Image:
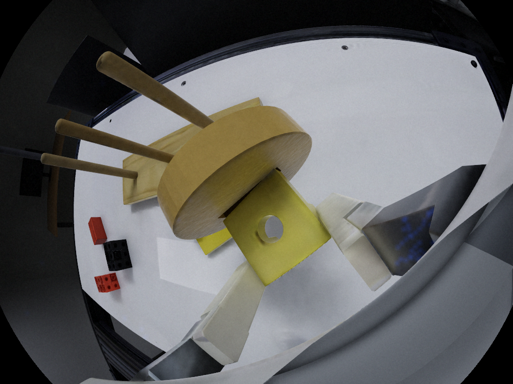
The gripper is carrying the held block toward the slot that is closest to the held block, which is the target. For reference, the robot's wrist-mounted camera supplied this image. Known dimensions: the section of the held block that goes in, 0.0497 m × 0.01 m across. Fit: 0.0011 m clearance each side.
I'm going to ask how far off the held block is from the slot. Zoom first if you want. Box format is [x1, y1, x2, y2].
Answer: [160, 120, 320, 280]
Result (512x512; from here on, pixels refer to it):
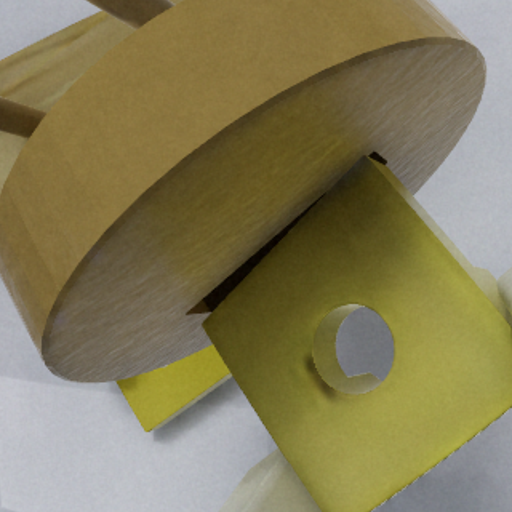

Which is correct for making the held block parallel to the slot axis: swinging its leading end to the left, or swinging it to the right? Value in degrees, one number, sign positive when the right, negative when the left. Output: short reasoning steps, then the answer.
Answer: Leading end at (289, 247)
50 mm back along its center line: (441, 454)
If it were straight, that would be at (440, 452)
The difference has a component of 0.7 px to the left
At about 5.47 px/mm, that's 0.7 / 5.47 = 0.1 mm
Its rear end leans asin(0.1 / 50) = 0° that way
=> 0

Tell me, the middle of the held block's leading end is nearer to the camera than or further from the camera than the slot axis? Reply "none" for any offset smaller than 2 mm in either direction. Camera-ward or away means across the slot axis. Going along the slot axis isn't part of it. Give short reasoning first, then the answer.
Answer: Leading end at (289, 247), slot at (285, 239)
Gap along the axis ≈ 2.8 mm
Pushed straight in, it lands at (281, 236)
Its miss has a component of 4.1 px nearer to the camera
Scale that way ≈ 1.38 px/mm
Offset = 4.1 / 1.38 = 3.0 mm
=> Nearer

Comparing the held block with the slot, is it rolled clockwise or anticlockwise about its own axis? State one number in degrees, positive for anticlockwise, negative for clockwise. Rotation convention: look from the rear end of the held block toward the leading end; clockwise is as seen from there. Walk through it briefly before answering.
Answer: Across its leading end, its midline runs from (214, 324) to (375, 158)
Matched to the slot, that would run from (206, 324) to (381, 162)
So it's rolled about 7° anticlockwise
=> +7

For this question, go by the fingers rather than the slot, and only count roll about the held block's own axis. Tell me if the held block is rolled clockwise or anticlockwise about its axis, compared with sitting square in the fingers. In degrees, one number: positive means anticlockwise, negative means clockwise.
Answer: +8

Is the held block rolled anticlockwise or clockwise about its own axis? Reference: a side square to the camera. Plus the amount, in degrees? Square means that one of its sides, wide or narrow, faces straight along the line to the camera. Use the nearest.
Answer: Anticlockwise, 23°

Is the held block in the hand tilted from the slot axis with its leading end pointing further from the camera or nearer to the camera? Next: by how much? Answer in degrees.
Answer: Further, 10°

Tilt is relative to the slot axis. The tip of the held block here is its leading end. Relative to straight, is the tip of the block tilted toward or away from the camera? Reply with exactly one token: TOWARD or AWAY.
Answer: AWAY

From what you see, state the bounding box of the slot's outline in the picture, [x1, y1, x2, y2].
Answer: [183, 150, 388, 315]

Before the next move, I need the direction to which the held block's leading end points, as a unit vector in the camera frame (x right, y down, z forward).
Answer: [-0.55, -0.72, 0.42]
